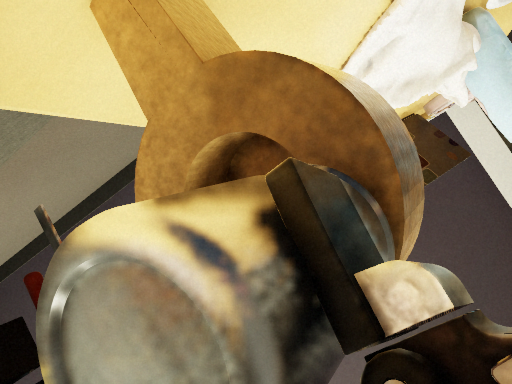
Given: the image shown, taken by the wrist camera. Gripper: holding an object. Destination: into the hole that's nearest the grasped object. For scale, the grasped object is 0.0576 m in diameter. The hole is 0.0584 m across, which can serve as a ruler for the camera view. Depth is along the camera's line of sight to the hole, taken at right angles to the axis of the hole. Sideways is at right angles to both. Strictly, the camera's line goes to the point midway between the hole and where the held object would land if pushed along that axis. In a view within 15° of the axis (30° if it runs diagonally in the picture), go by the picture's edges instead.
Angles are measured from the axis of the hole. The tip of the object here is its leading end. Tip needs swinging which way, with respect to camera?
Toward the camera.
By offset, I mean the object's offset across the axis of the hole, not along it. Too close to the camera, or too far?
Too close.
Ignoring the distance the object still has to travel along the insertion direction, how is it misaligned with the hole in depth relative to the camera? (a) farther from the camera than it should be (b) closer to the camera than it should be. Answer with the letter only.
b
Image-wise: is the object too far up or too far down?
Too far down
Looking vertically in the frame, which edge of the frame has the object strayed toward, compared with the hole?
The bottom edge
